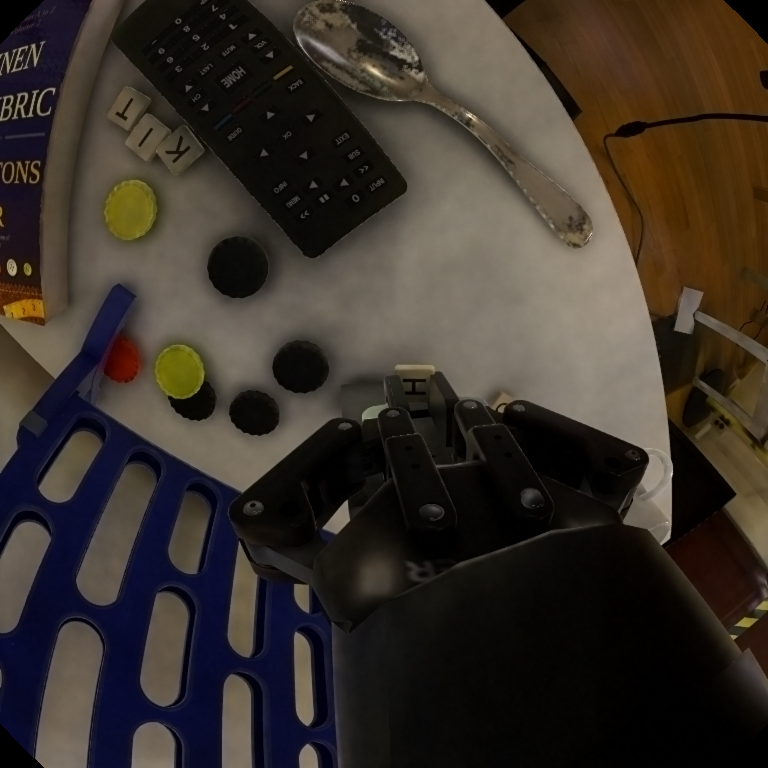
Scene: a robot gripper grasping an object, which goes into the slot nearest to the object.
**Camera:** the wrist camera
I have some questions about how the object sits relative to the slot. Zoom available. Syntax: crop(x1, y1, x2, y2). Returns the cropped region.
crop(370, 360, 470, 460)
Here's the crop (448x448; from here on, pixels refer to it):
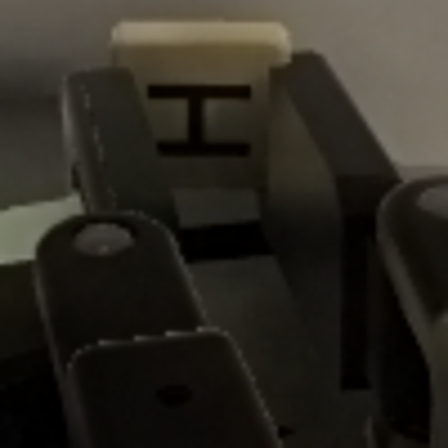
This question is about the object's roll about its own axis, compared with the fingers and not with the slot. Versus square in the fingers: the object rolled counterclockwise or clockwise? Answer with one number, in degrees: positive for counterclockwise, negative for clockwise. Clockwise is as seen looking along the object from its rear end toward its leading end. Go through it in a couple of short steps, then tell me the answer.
Across its leading end, its midline runs from (113, 180) to (282, 183)
Square in the fingers, that would run from (114, 189) to (280, 175)
So it's rolled about 10° clockwise
So: -10
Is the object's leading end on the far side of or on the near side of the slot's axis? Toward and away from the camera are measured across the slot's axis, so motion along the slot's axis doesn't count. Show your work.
Leading end at (198, 182), slot at (201, 243)
Gap along the axis ≈ 10.1 mm
Pushed straight in, it lands at (195, 252)
Its miss has a component of 8.9 px to the near side
Scale that way ≈ 5.22 px/mm
Offset = 8.9 / 5.22 = 1.7 mm
So: near side
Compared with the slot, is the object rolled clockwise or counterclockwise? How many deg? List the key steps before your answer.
Across its leading end, its midline runs from (113, 180) to (282, 183)
Matched to the slot, that would run from (114, 190) to (279, 173)
So it's rolled about 12° clockwise
So: 12° clockwise
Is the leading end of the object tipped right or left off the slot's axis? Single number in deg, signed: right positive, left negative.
1
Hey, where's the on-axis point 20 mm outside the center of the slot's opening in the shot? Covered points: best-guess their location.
(207, 101)
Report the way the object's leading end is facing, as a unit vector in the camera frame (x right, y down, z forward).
[0.03, 0.87, 0.49]
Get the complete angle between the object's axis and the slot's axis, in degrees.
4
